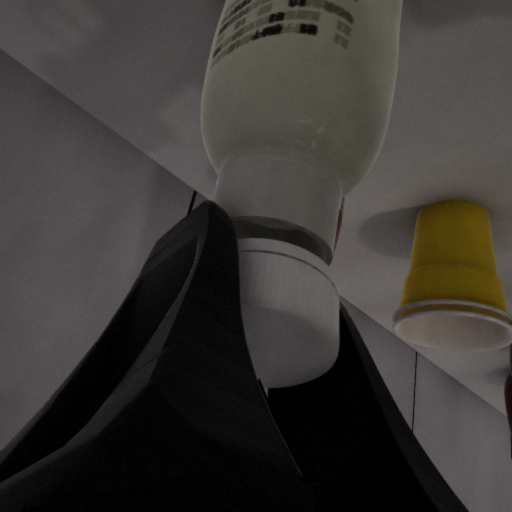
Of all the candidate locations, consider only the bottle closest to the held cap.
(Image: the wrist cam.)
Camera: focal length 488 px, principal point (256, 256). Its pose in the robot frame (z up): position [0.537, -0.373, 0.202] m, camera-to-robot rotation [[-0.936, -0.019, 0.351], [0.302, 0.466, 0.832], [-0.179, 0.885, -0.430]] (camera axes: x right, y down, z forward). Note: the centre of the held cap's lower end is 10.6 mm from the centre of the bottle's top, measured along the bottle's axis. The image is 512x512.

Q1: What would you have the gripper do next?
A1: Tilt the held cap's back end 4 degrees left and 16 degrees away from the camera, pivoting on its leading end. Move the held cap 2 mm towards the camera. Then slide it straight on.
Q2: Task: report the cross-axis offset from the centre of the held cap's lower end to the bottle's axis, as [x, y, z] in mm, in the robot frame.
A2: [-0.6, -2.3, 0.0]
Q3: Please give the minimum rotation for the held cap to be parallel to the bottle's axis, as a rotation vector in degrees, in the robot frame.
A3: [-13, 10, 0]
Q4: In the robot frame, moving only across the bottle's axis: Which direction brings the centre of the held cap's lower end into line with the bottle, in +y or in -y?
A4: -y
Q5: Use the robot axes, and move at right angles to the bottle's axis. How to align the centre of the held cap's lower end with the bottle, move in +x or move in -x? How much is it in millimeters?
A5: -x, 1 mm
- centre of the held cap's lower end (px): (260, 291)
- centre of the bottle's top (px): (267, 250)
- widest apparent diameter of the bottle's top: 130 px
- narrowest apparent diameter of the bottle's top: 58 px
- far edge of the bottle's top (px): (262, 275)
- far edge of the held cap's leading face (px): (254, 332)
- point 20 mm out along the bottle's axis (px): (253, 323)
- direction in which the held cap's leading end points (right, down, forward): [0.08, -0.75, 0.66]
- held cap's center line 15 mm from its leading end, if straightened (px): (249, 348)
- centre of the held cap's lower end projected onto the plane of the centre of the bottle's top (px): (267, 254)
